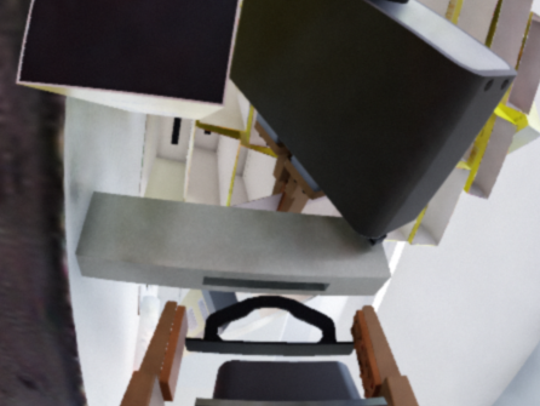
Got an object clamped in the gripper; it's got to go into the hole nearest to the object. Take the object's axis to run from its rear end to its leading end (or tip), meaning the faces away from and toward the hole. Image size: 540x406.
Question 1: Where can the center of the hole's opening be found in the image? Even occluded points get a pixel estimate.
[267, 284]
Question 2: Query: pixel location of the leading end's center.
[270, 296]
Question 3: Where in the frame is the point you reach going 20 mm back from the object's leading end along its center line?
[270, 339]
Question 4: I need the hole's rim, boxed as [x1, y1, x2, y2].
[202, 276, 330, 290]
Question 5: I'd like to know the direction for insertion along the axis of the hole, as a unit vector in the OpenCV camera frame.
[-0.05, -0.70, 0.71]
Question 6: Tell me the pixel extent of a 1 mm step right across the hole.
2.3
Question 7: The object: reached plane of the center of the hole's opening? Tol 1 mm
No
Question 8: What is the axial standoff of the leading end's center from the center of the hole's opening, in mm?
8.7 mm
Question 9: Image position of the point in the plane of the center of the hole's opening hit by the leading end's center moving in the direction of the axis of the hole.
[269, 278]
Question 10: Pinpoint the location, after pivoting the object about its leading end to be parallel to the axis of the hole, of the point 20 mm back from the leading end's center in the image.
[274, 342]
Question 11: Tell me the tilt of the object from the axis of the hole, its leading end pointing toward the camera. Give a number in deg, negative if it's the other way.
-8
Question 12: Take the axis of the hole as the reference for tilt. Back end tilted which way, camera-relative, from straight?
Toward the camera.
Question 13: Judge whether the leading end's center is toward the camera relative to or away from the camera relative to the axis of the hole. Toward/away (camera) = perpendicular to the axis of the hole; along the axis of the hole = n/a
Toward
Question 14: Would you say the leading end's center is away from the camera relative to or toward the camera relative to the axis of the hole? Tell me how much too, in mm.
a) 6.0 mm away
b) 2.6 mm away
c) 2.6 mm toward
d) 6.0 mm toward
d
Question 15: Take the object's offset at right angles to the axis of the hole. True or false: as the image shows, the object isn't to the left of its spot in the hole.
True
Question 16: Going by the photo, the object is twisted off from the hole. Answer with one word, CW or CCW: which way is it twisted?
CCW
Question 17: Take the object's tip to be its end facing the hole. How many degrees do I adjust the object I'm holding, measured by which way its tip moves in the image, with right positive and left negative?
-4°
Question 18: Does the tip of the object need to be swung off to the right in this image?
No.
